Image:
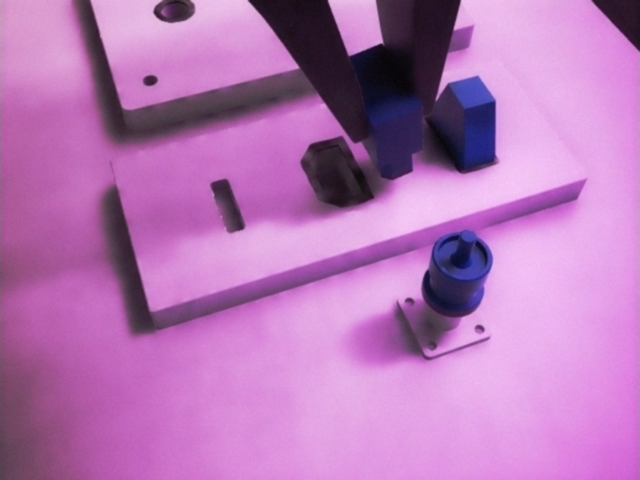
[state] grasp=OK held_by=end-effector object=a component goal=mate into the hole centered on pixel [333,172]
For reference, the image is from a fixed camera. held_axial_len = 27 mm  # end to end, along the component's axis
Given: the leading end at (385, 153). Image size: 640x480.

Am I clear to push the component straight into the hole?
Not yet. Swing the component's back end 8 deg to the right and 7 deg away from the viewer, pivoting on its leading end. Shift the component 13 mm to the left and 3 mm toward the viewer. Then slide it straight in.

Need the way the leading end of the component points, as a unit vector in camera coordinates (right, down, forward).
[0.14, 0.48, 0.87]

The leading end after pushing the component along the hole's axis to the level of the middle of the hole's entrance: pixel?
(383, 168)

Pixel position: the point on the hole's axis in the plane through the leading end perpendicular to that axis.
(334, 158)
